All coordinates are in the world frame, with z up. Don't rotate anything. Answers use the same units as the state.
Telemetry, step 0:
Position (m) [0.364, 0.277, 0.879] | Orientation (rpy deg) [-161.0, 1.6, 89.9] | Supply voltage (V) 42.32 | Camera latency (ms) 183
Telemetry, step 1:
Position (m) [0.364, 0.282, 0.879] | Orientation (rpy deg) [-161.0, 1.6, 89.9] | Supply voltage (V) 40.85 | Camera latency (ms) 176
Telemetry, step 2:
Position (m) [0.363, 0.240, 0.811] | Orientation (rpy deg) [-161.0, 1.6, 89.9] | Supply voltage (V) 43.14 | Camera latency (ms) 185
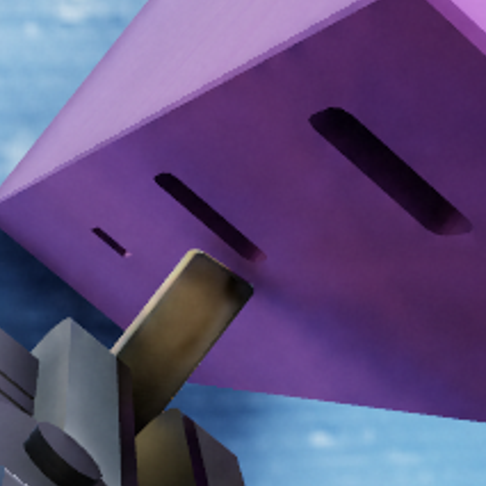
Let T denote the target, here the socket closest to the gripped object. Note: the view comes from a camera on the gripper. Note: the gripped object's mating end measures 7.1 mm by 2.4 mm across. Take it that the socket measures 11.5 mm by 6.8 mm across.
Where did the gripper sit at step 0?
[0.364, 0.277, 0.879]
